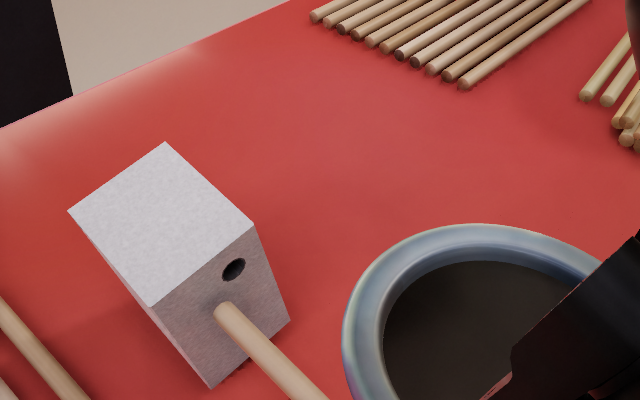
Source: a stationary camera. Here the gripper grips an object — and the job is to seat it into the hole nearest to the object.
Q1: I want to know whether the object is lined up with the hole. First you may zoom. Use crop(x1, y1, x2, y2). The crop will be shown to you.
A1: crop(180, 250, 330, 400)
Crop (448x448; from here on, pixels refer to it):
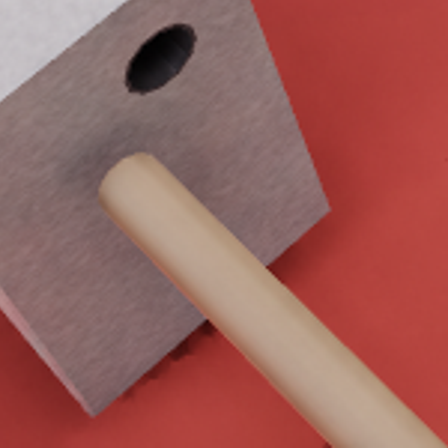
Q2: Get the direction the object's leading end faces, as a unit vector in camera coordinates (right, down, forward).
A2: [-0.67, -0.51, 0.54]
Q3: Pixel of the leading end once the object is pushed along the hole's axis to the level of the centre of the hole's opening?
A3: (98, 152)
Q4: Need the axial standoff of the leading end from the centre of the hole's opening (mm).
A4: 4
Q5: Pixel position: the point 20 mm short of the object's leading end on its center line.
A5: (258, 314)
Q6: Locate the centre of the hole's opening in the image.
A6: (160, 59)
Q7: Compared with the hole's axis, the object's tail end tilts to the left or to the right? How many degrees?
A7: 2° right
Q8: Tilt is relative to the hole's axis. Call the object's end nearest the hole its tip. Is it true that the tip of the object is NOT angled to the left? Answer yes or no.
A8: no
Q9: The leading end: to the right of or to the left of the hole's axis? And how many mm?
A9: 10 mm left
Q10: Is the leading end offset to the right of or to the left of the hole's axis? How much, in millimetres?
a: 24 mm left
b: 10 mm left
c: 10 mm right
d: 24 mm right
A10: b
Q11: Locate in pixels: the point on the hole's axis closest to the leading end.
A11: (186, 85)
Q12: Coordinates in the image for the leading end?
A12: (124, 179)
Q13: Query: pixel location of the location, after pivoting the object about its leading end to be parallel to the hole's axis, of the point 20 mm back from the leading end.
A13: (256, 321)
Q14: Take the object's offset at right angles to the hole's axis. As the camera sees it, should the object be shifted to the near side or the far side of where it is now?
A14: the near side
